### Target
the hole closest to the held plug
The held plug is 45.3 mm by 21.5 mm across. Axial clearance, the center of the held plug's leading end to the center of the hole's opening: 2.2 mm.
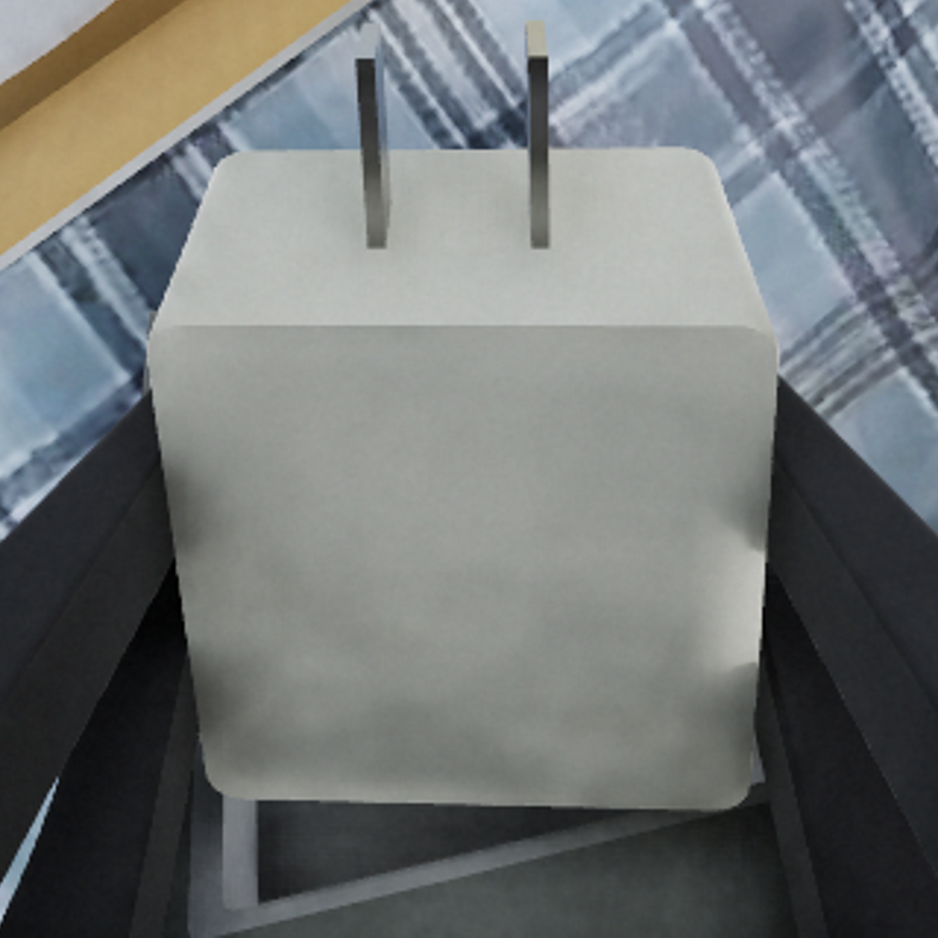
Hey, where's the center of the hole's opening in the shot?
(478, 682)
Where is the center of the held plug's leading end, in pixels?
(475, 673)
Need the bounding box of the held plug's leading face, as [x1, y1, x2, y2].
[212, 559, 745, 817]
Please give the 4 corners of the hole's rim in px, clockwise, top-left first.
(226, 600), (674, 507), (774, 778), (221, 913)
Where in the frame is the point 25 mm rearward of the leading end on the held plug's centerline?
(467, 461)
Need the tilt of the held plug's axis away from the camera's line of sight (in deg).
34
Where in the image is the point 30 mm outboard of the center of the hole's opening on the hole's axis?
(463, 477)
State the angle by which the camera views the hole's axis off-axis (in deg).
26
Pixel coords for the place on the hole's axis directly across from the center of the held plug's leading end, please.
(477, 669)
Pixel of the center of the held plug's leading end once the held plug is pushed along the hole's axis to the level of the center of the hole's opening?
(476, 686)
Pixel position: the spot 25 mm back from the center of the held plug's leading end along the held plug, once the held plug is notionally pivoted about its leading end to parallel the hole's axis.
(462, 502)
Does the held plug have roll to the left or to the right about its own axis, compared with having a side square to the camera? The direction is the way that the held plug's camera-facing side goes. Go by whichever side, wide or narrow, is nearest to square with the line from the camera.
Left
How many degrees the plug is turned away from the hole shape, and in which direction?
11° clockwise
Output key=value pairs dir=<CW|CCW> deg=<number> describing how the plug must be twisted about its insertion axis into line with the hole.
dir=CCW deg=11
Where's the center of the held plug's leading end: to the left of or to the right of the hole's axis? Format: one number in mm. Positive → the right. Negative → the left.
-0.2
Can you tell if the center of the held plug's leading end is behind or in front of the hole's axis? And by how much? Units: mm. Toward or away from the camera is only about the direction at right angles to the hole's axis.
0.3 mm in front
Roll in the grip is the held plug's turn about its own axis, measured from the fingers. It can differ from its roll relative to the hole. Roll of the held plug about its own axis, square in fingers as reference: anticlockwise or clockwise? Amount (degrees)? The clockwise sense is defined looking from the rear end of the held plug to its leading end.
1° clockwise
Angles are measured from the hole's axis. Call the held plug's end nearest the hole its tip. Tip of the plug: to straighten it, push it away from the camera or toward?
Away
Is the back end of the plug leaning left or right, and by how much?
Right, 2°
